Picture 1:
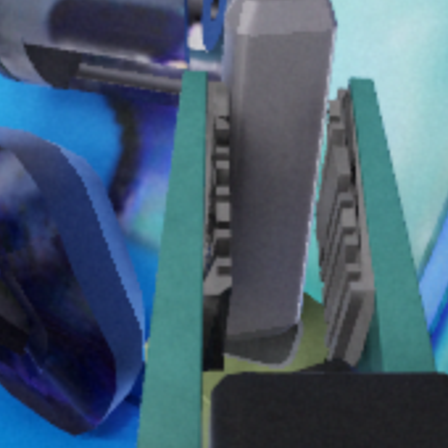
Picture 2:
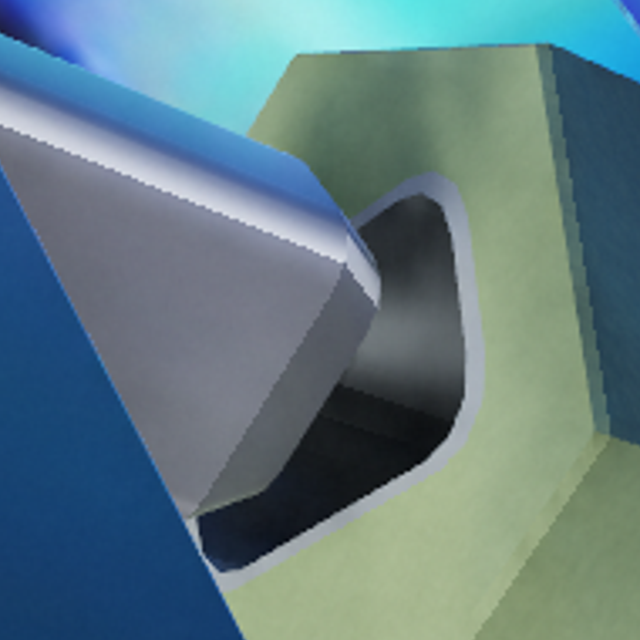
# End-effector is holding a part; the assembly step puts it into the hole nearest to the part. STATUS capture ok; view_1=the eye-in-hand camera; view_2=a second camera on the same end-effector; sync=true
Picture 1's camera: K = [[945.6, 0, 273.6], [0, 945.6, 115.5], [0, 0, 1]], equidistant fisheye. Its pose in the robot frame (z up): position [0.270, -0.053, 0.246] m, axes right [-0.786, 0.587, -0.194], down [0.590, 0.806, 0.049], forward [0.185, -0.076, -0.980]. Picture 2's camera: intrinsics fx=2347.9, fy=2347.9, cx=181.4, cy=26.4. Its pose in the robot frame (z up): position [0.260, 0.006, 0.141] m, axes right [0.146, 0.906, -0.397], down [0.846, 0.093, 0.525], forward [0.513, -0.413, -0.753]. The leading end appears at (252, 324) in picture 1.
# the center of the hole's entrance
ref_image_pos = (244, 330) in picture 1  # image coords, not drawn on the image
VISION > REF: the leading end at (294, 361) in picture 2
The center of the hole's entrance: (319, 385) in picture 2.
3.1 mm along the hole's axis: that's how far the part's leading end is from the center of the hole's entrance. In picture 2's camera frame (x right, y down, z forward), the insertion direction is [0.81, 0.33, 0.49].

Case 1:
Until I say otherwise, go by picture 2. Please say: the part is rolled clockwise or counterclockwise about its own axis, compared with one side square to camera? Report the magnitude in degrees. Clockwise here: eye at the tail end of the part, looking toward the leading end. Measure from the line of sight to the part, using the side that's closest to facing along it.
clockwise, 21.7°

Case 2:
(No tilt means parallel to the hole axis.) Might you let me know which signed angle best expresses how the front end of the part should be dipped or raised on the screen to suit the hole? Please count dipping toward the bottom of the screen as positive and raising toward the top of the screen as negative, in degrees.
-1.8°

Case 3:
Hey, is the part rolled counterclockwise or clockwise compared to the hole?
counterclockwise

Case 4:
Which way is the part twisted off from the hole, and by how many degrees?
Counterclockwise, 31.7°

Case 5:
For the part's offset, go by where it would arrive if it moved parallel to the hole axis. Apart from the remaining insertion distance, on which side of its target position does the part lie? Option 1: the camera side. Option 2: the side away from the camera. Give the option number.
1

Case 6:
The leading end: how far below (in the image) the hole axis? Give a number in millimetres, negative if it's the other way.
-1

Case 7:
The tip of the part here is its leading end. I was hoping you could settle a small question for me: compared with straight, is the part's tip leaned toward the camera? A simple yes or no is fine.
Yes

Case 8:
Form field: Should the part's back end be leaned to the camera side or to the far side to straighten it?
The back end should be leaned 1.9° to the camera side.
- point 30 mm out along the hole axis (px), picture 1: (253, 226)
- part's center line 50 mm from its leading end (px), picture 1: (271, 124)
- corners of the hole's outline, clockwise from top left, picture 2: (189, 347), (444, 167), (475, 432), (199, 594)
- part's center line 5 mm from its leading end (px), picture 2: (213, 331)
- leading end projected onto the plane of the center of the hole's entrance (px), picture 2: (341, 377)
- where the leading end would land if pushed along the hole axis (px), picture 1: (252, 333)

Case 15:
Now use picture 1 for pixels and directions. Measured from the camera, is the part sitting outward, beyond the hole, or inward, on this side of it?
Inward

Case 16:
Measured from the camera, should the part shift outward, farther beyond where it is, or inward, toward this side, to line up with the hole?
Outward
